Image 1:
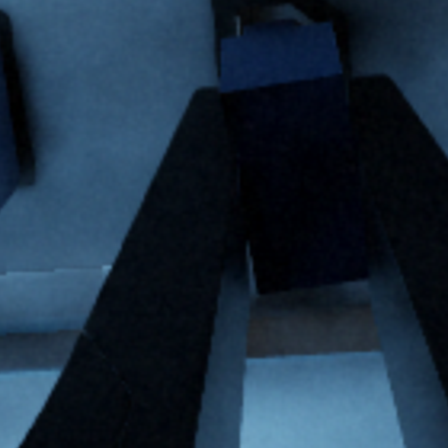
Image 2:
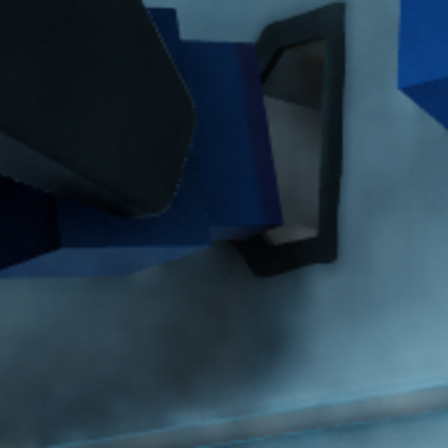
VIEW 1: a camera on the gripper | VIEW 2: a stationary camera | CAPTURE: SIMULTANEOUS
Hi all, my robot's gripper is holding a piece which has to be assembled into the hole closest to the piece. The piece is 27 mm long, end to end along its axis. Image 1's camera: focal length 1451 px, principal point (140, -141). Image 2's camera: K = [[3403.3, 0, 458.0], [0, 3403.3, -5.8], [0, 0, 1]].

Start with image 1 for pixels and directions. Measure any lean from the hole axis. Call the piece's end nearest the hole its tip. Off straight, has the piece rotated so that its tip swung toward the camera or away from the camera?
Away from the camera
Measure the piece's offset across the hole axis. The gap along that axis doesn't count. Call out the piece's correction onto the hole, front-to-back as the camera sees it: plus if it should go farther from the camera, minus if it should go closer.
+1 mm
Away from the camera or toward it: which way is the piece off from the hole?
toward
